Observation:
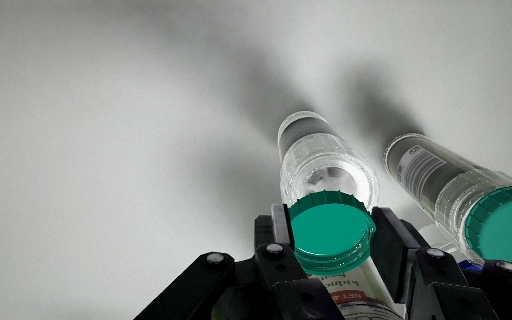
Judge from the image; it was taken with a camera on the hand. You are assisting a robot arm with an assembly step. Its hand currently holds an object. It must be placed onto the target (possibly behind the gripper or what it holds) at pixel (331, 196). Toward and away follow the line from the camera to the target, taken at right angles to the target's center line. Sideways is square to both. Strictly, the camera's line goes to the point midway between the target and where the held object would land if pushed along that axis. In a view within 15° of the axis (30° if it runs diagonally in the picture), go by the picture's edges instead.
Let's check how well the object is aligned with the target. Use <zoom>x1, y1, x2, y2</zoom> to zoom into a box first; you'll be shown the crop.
<zoom>220, 90, 400, 270</zoom>
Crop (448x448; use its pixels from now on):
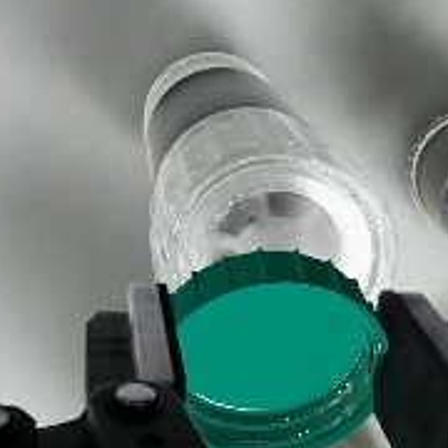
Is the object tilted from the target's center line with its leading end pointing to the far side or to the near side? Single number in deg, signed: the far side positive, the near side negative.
-14
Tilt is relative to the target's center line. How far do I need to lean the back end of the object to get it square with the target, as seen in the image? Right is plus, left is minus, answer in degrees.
6°
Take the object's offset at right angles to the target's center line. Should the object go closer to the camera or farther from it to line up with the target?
Closer
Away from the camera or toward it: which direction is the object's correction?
Toward the camera.
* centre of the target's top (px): [278, 263]
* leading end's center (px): [262, 332]
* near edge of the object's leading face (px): [223, 250]
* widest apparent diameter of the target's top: 198 px
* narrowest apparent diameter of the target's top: 181 px
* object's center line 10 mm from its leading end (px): [270, 371]
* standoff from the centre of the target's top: 13.0 mm
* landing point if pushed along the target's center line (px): [251, 303]
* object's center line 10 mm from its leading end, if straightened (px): [271, 358]
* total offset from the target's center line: 9.4 mm
